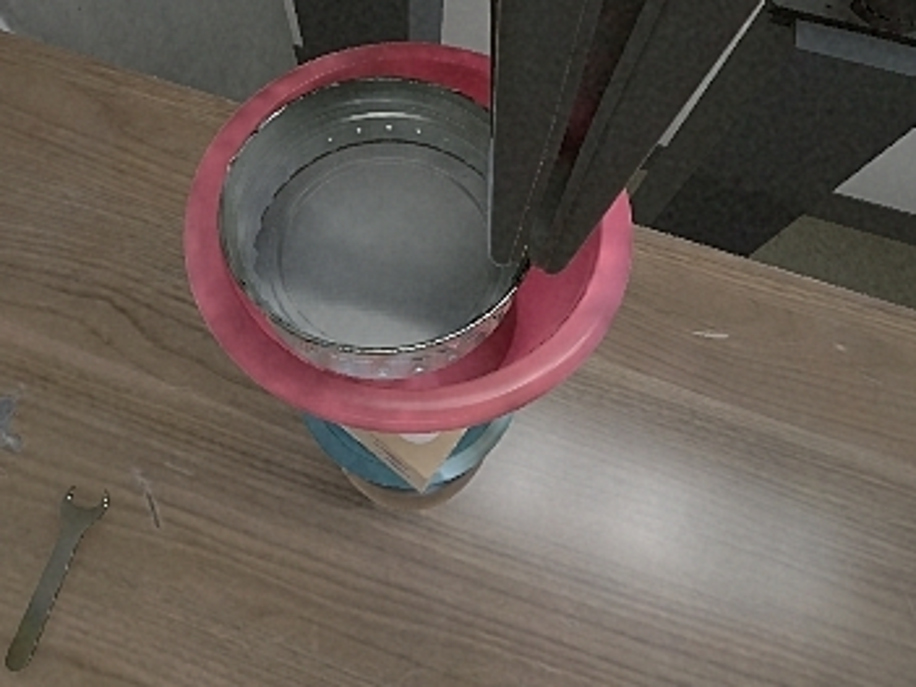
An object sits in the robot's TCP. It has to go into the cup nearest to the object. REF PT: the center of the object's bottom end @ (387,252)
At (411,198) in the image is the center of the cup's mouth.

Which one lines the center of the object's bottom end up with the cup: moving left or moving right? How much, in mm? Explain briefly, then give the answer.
Bottom at (387,252), cup at (411,198)
Gap along the axis ≈ 4.0 mm
Pushed straight in, it lands at (388,264)
Its miss has a component of 24.8 px left
Scale that way ≈ 6.55 px/mm
Offset = 24.8 / 6.55 = 3.8 mm
Answer: Right, 3.8 mm
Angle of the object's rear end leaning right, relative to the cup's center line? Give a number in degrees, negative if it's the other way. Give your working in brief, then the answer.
Bottom at (387,252)
10 mm back along its center line: (384,215)
If it were straight, that would be at (384,215)
The difference has a component of 0.5 px left
At about 8.08 px/mm, that's 0.5 / 8.08 = 0.1 mm
Its rear end leans asin(0.1 / 10) = 1° that way, so its bottom points right
Answer: -1
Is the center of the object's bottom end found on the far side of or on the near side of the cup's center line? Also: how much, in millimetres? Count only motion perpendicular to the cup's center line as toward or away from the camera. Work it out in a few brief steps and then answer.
Bottom at (387,252), cup at (411,198)
Gap along the axis ≈ 4.0 mm
Pushed straight in, it lands at (388,264)
Its miss has a component of 65.9 px to the near side
Scale that way ≈ 5.72 px/mm
Offset = 65.9 / 5.72 = 11.5 mm
Answer: Near side, 11.5 mm
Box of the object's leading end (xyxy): [256, 147, 517, 382]
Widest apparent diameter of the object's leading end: 263 px
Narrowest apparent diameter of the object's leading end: 233 px
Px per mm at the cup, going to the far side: 5.4
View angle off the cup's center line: 33 degrees
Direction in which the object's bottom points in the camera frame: [-0.02, 0.42, 0.91]
